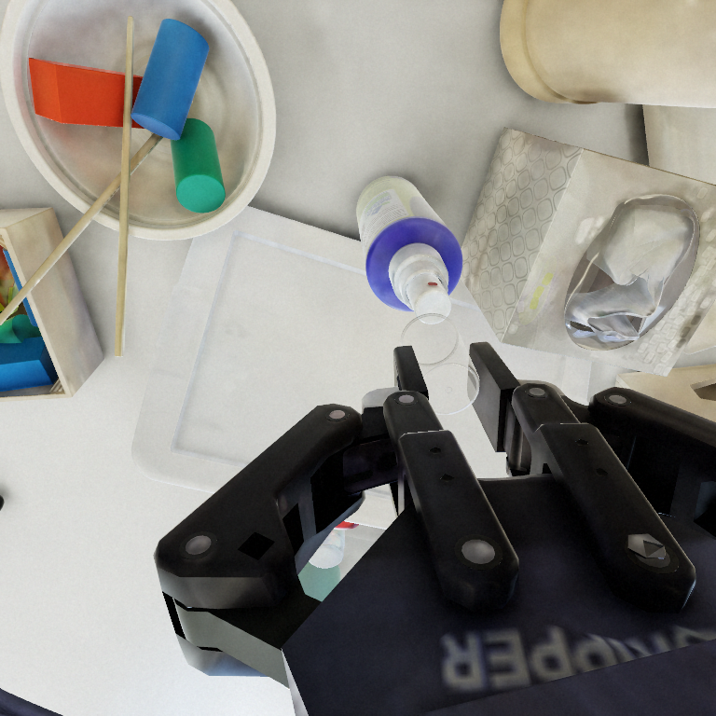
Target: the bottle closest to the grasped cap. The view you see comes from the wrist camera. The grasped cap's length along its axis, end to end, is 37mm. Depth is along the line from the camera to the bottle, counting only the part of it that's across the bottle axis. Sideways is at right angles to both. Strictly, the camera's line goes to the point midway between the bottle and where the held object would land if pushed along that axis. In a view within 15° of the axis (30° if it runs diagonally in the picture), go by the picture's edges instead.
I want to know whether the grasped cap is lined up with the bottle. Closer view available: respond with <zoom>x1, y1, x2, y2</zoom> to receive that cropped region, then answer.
<zoom>370, 270, 540, 440</zoom>
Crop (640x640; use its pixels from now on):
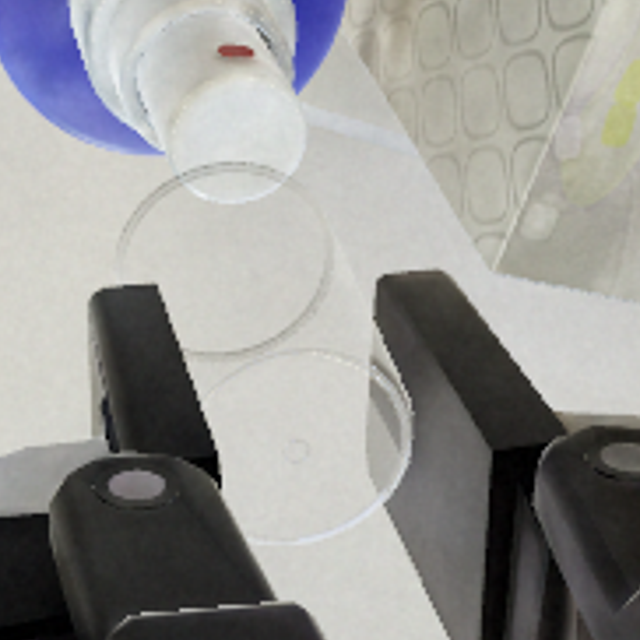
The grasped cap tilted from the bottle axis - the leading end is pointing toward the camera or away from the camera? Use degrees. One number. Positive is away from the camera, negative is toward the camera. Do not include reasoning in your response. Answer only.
1
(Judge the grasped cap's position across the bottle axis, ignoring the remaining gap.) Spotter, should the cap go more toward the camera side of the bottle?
Yes
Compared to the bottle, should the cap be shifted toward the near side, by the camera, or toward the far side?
Toward the near side, 3.2 mm.
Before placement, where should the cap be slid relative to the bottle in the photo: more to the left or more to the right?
It should be slid more to the right.
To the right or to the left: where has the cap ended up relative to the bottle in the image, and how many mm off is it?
To the left, 6.3 mm
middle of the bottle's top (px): (238, 141)
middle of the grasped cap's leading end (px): (224, 263)
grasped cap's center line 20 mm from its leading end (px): (259, 356)
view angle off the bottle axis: 26°
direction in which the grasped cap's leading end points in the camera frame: [-0.04, -0.47, 0.88]
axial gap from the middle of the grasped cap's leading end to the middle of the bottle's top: 19.2 mm
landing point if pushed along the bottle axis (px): (195, 187)
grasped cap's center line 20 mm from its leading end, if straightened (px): (260, 359)
